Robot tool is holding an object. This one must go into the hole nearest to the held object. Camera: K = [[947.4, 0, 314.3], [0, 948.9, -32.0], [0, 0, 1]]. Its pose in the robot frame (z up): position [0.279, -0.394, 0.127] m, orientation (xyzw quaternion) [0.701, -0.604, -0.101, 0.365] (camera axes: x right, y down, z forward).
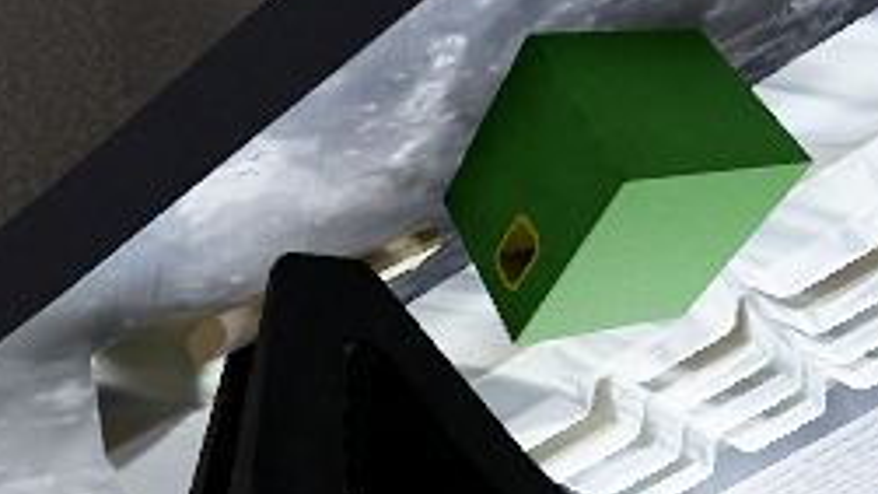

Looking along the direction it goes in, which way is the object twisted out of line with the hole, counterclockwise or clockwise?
It's twisted 10° clockwise out of line.
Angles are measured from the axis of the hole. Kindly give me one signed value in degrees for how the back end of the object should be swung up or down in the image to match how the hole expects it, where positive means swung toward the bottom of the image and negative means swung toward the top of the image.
-11°
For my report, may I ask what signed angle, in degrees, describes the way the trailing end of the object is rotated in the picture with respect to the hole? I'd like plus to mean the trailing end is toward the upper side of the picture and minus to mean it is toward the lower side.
-11°
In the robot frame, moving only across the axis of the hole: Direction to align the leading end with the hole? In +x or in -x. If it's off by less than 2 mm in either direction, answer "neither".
+x
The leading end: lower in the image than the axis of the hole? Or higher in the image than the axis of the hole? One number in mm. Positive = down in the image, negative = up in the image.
-3.1
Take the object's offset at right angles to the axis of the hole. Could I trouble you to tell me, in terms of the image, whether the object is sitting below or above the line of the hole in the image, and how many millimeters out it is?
Above, 3.1 mm
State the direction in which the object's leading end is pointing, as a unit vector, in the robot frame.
[-0.18, -0.92, -0.34]
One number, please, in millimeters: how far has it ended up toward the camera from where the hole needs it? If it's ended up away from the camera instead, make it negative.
-5.9 mm
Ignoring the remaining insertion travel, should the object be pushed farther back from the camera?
No.
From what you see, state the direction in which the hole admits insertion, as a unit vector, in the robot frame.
[0.00, -1.00, 0.00]
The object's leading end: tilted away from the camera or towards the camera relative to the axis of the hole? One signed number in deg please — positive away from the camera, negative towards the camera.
20
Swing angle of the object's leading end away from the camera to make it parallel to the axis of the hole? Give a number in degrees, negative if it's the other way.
-20
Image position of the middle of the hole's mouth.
(516, 252)
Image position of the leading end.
(421, 244)
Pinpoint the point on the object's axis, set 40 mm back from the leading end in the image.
(230, 329)
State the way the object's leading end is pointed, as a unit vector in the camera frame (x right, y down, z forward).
[0.70, -0.07, 0.71]
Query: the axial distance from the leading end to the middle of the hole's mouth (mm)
13.6 mm
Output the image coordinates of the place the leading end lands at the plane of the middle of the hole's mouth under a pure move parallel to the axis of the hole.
(493, 235)
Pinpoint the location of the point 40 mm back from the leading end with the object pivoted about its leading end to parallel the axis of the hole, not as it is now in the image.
(177, 275)
